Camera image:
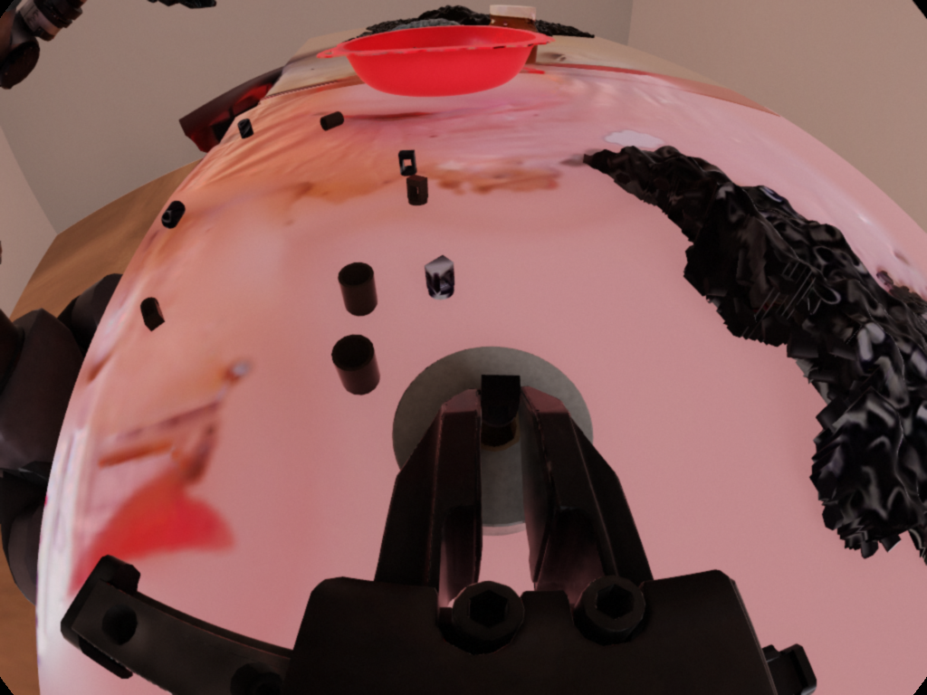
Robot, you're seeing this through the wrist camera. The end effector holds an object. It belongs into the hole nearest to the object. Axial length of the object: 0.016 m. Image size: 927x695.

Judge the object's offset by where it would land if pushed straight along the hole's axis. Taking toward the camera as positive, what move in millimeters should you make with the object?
2.2 mm
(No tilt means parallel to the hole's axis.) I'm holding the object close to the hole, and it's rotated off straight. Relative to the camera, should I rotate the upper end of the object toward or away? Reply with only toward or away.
away
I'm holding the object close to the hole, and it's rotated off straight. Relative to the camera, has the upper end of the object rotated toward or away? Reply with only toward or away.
toward
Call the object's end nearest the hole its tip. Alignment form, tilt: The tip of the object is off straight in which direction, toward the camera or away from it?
The tip is off straight by 8° away from the camera.
